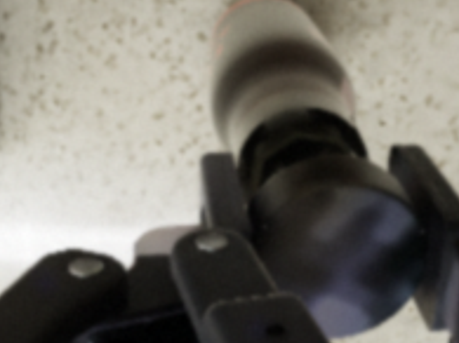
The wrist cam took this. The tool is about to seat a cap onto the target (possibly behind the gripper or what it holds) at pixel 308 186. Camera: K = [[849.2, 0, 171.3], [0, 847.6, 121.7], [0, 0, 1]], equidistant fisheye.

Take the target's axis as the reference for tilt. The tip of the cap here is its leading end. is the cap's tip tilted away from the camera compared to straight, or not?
no

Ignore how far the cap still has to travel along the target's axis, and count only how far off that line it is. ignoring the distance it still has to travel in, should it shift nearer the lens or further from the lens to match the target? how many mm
further from the lens, 6.1 mm
